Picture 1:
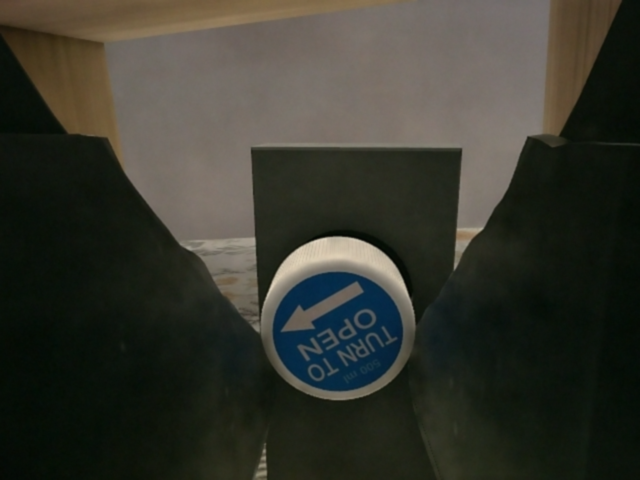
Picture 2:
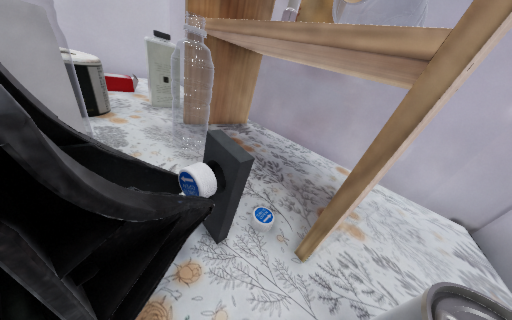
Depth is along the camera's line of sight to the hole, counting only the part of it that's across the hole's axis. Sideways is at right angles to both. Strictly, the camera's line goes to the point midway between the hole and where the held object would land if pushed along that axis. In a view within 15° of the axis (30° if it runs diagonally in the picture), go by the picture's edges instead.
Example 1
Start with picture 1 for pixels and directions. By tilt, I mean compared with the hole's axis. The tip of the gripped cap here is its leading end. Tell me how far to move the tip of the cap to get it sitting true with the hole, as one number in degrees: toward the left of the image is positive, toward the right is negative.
-8.7°
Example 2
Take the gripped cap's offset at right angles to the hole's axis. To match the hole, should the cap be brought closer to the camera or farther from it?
Farther
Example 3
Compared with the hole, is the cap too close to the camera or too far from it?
Too close
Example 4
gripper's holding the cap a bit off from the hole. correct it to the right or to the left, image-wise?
to the right
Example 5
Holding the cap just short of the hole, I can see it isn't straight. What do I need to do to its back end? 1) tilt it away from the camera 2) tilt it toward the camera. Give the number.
1
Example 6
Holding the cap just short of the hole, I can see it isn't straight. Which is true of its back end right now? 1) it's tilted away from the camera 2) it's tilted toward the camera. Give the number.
2
